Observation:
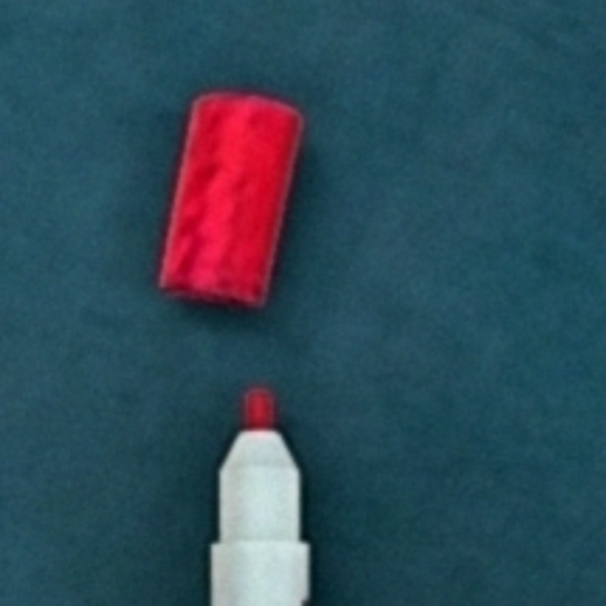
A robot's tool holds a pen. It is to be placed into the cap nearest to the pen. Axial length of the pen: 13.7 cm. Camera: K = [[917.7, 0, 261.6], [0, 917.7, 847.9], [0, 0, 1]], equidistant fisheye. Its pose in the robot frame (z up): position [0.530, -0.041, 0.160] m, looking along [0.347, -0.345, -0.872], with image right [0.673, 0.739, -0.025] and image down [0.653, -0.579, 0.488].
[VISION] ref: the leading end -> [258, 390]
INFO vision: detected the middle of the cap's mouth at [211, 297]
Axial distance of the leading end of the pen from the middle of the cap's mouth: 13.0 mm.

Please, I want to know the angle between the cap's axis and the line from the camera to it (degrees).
86.0°
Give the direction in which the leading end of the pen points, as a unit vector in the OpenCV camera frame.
[-0.01, -0.97, -0.26]
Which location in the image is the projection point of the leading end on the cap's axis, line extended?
[196, 379]
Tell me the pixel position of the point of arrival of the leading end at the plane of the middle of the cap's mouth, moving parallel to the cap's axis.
[274, 308]
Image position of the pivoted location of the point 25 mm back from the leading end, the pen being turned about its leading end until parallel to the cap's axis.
[229, 545]
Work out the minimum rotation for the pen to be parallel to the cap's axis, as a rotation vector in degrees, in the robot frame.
[12, 9, -11]
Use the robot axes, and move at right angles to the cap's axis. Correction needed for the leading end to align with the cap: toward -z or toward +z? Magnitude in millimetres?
Can't tell exactly from this view: somewhere between 9.0 mm -z and 7.0 mm +z. A closer look or another angle would help.
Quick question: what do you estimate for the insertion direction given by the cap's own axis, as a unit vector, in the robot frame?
[-0.60, 0.80, 0.00]
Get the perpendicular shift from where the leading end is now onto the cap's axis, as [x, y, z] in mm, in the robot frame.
[-7.6, -5.7, 0.5]
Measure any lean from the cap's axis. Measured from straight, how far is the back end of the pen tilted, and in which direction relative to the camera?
15.5°, toward the camera
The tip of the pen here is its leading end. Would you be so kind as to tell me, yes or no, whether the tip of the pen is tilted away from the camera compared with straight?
Yes
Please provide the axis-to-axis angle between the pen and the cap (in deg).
18.3°
